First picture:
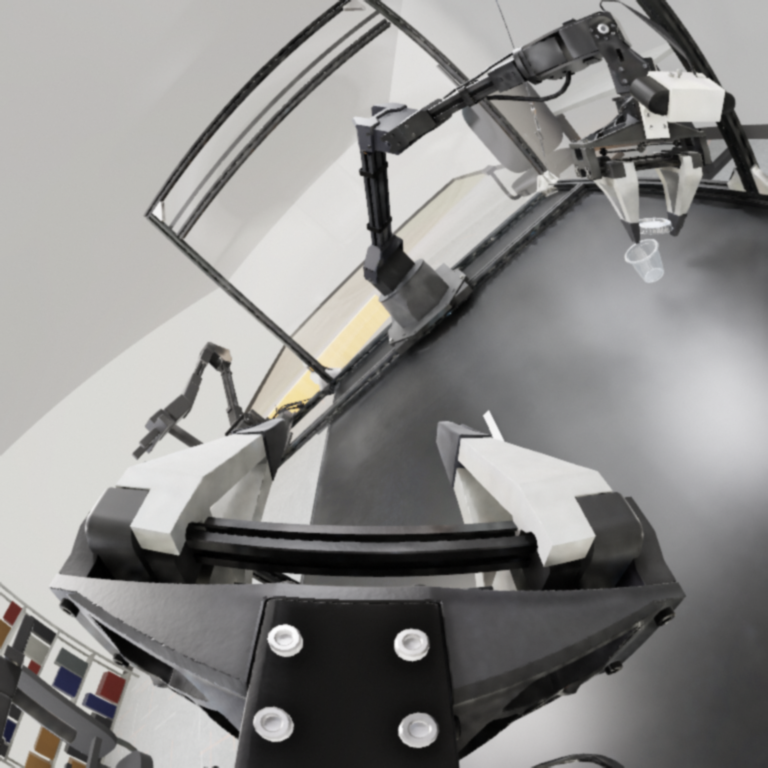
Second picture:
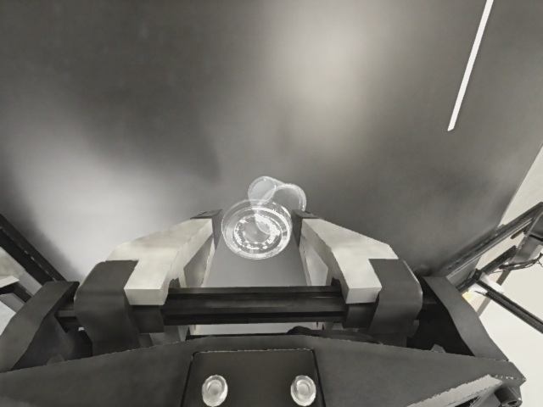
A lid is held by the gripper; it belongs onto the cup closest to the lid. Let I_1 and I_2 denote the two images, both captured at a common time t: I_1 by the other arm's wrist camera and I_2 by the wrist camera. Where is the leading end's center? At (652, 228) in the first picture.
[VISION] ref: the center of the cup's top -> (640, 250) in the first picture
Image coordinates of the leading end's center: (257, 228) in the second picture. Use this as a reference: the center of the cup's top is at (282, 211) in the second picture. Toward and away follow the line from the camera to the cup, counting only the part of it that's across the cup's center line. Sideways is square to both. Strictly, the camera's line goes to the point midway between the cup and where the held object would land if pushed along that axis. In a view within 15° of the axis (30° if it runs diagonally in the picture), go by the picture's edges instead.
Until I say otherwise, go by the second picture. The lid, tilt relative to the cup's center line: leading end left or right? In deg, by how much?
21 degrees right
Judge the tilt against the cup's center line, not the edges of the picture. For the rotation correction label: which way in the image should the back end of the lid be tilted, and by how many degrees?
Right, 21°
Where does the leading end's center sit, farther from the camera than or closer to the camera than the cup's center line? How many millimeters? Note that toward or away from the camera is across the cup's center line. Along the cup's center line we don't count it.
14.6 mm closer
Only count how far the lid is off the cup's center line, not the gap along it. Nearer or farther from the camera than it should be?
nearer
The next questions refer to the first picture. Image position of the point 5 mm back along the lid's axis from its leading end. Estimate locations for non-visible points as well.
(652, 224)
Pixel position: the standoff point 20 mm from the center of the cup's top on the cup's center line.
(632, 235)
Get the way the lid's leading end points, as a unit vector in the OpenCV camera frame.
[0.34, 0.81, 0.48]
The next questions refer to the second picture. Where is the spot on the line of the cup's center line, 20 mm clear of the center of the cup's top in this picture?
(296, 225)
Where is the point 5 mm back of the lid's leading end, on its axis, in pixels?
(257, 232)
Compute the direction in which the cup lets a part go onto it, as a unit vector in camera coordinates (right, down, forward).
[-0.45, -0.47, 0.76]
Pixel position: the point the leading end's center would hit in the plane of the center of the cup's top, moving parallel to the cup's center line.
(250, 219)
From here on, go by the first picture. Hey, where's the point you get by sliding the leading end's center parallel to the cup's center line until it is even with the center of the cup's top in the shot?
(657, 237)
